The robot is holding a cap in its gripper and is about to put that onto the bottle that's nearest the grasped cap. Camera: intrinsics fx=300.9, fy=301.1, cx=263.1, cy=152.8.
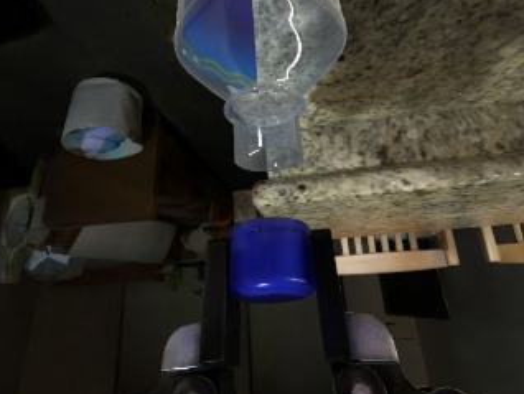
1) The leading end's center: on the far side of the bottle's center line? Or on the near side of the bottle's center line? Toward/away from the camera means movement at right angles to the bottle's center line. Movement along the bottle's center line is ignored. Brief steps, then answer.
Leading end at (269, 232), bottle at (269, 159)
Gap along the axis ≈ 24.0 mm
Pushed straight on, it lands at (265, 172)
Its miss has a component of 12.8 px to the far side
Scale that way ≈ 0.91 px/mm
Offset = 12.8 / 0.91 = 14.1 mm
So: far side
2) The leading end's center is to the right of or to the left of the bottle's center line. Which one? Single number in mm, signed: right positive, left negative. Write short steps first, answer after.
Leading end at (269, 232), bottle at (269, 159)
Gap along the axis ≈ 24.0 mm
Pushed straight on, it lands at (265, 172)
Its miss has a component of 4.2 px left
Scale that way ≈ 2.58 px/mm
Offset = 4.2 / 2.58 = 1.6 mm
So: -1.6
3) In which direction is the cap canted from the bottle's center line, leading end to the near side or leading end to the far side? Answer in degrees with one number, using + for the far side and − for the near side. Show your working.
If it were straight, the cap would be seen about 82° from end-on
It's seen about 69° from end-on
Its tail end leans 82 - 69 = 13° to the near side, so its leading end points to the far side
So: +13
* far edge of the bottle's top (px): (269, 171)
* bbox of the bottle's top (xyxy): [234, 145, 303, 171]
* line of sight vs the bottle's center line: 68 degrees
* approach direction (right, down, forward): [-0.06, -0.92, 0.39]
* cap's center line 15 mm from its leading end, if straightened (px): (272, 275)
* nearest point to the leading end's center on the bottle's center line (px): (274, 226)
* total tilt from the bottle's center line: 12 degrees
